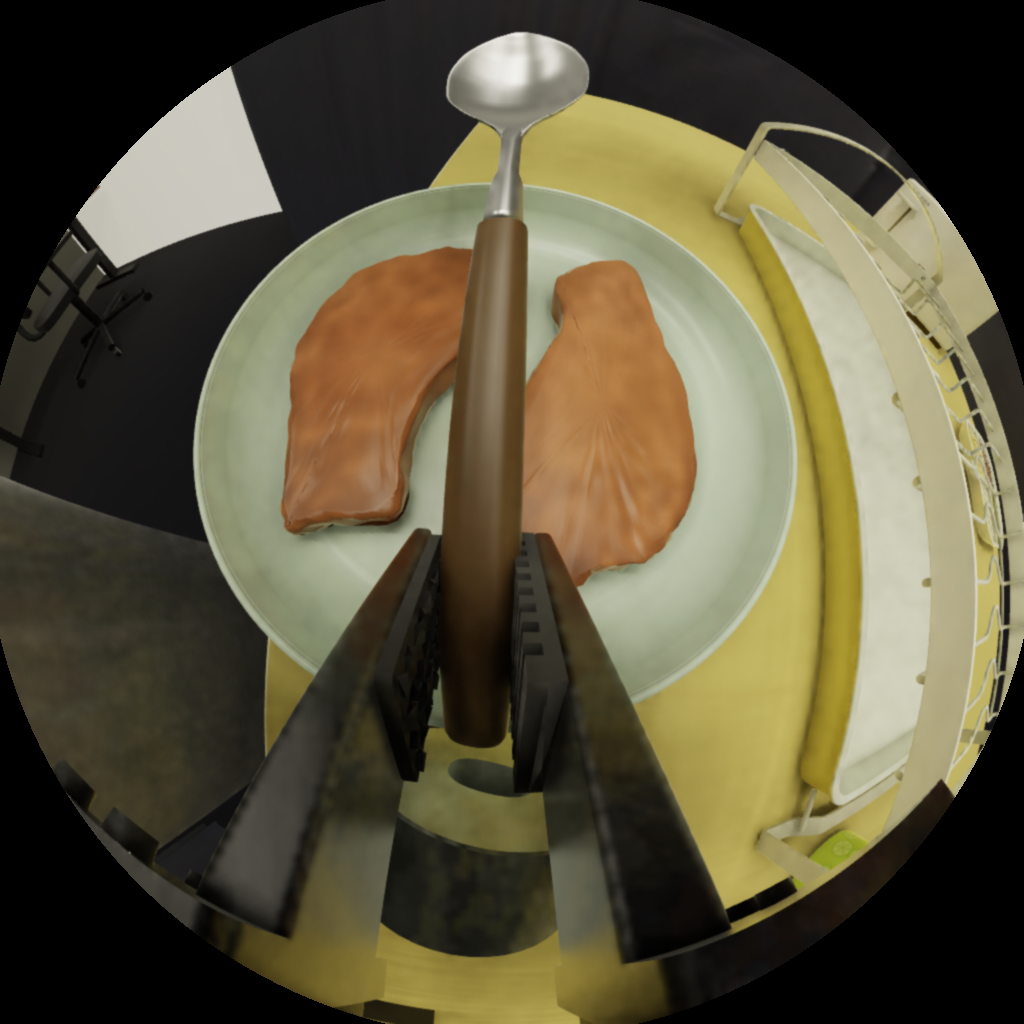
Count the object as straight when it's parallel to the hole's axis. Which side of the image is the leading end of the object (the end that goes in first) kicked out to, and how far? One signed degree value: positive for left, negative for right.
-8°
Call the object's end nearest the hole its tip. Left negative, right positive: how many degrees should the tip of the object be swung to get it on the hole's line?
-8°
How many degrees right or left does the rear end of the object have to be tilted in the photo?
8° right.
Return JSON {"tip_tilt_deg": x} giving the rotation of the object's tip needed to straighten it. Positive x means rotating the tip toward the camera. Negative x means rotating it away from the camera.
{"tip_tilt_deg": 21}
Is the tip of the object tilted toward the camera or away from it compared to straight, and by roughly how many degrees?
Away from the camera, 21°
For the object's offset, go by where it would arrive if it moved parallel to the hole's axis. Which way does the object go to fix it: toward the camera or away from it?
Toward the camera, 1 mm.
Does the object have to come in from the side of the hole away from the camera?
Yes
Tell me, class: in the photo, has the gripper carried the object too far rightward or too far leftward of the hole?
It has carried it too far leftward.
